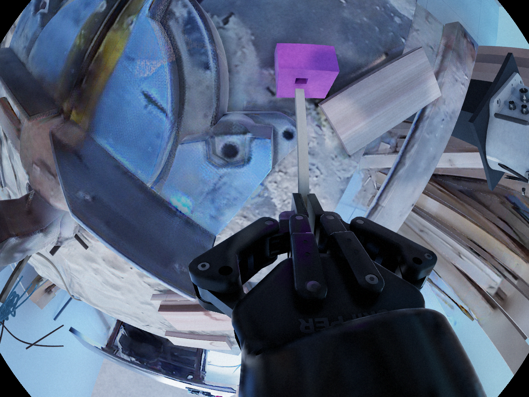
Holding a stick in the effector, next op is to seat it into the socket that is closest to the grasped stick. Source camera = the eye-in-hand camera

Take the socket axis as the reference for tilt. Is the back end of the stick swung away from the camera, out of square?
No
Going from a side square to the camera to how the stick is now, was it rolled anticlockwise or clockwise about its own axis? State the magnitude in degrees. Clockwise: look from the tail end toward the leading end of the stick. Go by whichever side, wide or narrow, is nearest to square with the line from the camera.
Can't tell exactly from this view: probably between 41° clockwise and 13° anticlockwise. A closer look or another angle would help.
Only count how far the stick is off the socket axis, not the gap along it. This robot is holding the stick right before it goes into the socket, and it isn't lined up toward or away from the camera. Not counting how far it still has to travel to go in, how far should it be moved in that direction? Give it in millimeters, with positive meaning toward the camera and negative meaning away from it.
+6.3 mm
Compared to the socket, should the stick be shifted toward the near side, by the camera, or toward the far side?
Toward the near side, 6.3 mm.
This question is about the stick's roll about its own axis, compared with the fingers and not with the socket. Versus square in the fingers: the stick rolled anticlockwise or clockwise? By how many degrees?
Unclear from this view: somewhere between 29° clockwise and 25° anticlockwise. I'd look again from closer, or from another side.
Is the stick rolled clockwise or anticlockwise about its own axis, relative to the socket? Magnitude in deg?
Unclear from this view: probably between 18° clockwise and 36° anticlockwise. A closer look or another angle would help.
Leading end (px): (299, 90)
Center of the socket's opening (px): (301, 81)
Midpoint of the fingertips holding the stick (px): (302, 204)
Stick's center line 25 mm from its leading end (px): (300, 113)
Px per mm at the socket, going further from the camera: 0.5
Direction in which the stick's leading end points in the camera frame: [0.01, -0.99, 0.11]
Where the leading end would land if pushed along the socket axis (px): (298, 84)
